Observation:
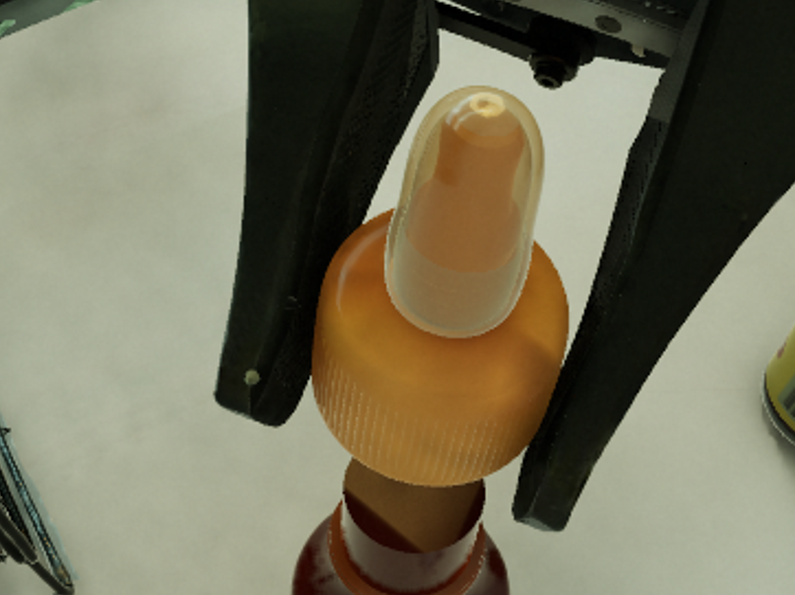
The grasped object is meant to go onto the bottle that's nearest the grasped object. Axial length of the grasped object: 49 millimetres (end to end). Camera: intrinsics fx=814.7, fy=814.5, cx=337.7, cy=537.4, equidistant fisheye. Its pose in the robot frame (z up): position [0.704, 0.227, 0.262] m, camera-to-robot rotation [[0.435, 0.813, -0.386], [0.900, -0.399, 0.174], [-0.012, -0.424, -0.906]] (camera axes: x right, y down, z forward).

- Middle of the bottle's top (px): (415, 488)

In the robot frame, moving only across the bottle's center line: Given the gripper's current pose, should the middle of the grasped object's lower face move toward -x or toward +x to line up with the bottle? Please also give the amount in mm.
0 mm
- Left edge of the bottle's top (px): (343, 477)

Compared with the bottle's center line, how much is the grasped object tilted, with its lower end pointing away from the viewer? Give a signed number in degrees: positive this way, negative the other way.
+9

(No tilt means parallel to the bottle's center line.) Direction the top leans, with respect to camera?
Toward the camera.
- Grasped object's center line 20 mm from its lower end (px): (449, 297)
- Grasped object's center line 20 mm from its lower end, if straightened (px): (444, 275)

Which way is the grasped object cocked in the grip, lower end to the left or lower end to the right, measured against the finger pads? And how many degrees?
0°
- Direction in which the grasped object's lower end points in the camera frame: [0.00, 0.27, 0.96]

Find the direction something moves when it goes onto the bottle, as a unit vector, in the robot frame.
[0.00, 0.00, -1.00]

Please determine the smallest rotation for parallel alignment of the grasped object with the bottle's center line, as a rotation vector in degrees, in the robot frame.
[-3, -9, 0]
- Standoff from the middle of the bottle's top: 32 mm

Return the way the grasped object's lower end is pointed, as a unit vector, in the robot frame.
[-0.15, 0.06, -0.99]

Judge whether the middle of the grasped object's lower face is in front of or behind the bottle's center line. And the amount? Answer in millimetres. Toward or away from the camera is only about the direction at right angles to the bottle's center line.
0 mm
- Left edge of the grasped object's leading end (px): (313, 357)
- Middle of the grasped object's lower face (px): (431, 375)

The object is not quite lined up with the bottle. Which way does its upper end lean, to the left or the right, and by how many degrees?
To the right, 2°

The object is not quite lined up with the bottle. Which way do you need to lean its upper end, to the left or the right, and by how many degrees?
To the left, 2°
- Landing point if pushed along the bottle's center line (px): (414, 488)
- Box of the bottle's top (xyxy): [343, 427, 485, 553]
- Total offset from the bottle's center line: 0 mm
